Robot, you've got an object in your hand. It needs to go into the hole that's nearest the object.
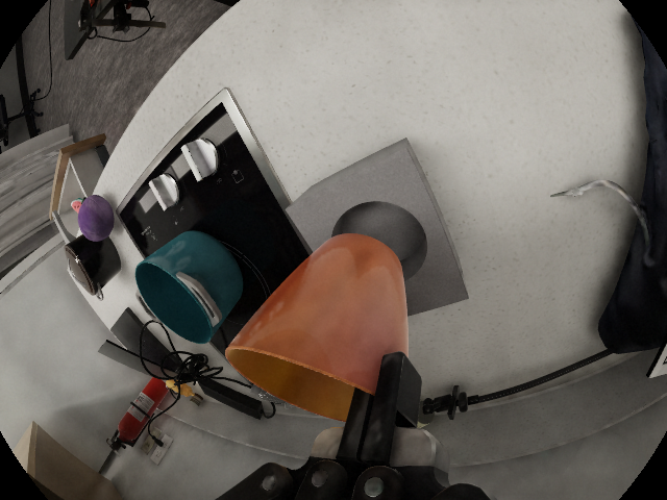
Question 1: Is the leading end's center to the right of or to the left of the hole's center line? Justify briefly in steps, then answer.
Leading end at (359, 266), hole at (378, 247)
Gap along the axis ≈ 27.5 mm
Pushed straight in, it lands at (366, 243)
Its miss has a component of 12.2 px to the left
Scale that way ≈ 1.49 px/mm
Offset = 12.2 / 1.49 = 8.2 mm
So: Left

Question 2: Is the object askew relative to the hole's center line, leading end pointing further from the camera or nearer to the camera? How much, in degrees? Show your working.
Leading end at (359, 266)
50 mm back along its center line: (331, 340)
If it were straight, that would be at (339, 330)
The difference has a component of 14.1 px further from the camera
At about 1.35 px/mm, that's 14.1 / 1.35 = 10.4 mm
Its rear end leans asin(10.4 / 50) = 12° that way, so its leading end points nearer to the camera
So: Nearer, 12°

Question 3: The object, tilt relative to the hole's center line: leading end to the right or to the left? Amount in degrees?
Right, 3°

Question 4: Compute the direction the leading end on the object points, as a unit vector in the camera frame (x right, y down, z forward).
[0.32, -0.65, 0.68]

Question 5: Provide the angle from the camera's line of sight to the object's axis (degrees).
48°

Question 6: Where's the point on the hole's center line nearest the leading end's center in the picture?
(373, 271)
